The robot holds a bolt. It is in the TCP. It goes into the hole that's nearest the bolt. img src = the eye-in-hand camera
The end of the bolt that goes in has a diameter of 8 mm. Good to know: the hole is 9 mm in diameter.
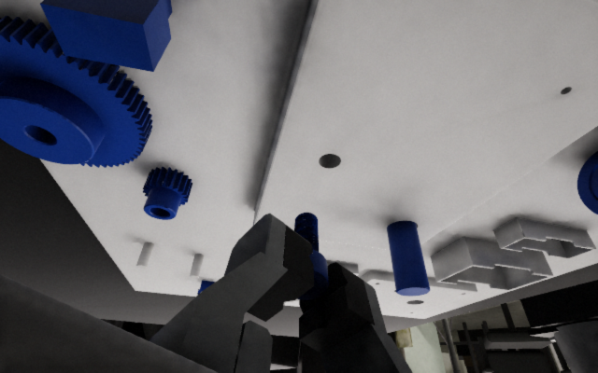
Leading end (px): [306, 221]
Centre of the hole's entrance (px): [329, 161]
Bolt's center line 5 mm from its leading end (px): [306, 230]
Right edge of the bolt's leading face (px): [317, 220]
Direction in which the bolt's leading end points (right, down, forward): [0.03, -0.52, 0.85]
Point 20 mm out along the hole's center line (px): [331, 202]
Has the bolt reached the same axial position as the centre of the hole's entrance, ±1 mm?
No
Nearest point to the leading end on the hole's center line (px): [331, 223]
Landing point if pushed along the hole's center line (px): [307, 158]
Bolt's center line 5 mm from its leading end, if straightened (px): [306, 233]
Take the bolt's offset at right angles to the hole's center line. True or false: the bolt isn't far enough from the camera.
True
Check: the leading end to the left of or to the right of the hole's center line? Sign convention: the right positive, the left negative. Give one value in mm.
-9.0
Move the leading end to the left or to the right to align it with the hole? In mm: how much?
Right, 9.0 mm
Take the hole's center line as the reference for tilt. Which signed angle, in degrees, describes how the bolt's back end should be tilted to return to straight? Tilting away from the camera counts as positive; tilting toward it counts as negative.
+23°
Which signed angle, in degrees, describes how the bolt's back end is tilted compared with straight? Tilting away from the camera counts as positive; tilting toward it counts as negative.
-23°
